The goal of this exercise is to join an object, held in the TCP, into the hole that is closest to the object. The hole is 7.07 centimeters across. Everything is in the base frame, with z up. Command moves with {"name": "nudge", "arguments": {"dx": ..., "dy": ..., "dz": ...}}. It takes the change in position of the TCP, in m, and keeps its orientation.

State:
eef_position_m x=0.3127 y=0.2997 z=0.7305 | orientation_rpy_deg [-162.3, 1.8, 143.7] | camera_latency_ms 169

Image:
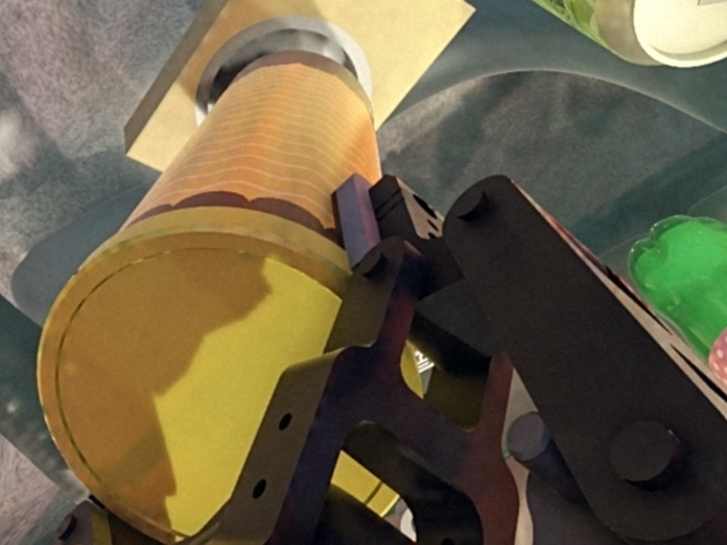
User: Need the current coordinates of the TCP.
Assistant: x=0.3127 y=0.2997 z=0.7305
